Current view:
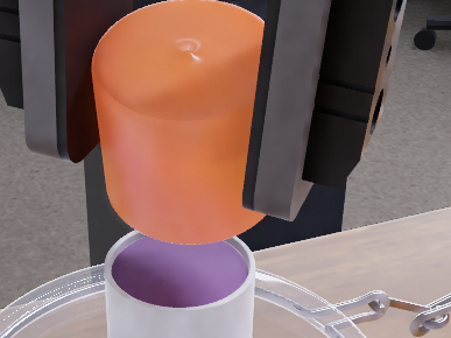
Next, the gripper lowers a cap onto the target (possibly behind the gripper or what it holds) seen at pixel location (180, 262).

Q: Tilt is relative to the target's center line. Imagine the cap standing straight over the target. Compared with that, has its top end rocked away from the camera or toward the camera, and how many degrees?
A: Toward the camera, 15 degrees.
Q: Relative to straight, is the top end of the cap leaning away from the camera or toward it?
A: It leans 15 degrees toward the camera.
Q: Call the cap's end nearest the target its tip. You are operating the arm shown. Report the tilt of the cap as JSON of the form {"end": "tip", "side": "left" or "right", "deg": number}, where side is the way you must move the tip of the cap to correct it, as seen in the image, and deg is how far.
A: {"end": "tip", "side": "left", "deg": 2}
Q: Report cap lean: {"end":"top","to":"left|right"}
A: {"end":"top","to":"left"}
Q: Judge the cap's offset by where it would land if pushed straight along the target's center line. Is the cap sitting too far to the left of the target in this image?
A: No
